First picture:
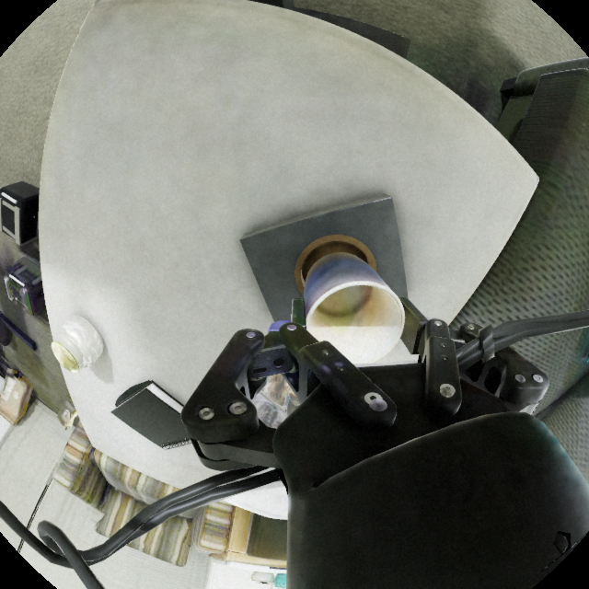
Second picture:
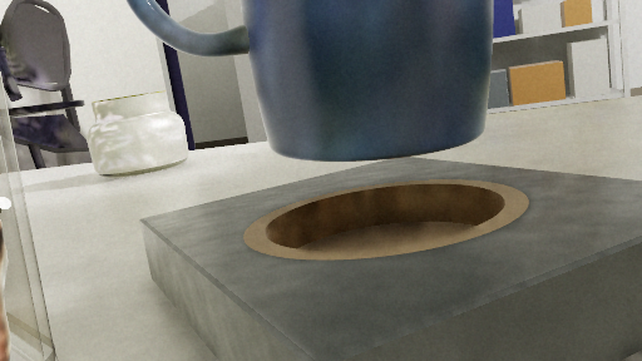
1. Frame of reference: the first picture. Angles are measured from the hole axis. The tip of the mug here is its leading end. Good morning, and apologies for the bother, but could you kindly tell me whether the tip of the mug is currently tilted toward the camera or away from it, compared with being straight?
Away
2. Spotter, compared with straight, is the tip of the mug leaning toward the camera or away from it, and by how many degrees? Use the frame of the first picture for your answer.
Away from the camera, 2°
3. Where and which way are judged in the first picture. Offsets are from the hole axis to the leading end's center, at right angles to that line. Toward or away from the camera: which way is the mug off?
Toward the camera
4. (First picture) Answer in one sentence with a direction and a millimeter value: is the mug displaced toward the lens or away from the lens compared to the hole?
It is displaced 0.8 mm toward the lens.
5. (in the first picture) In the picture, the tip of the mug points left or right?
left
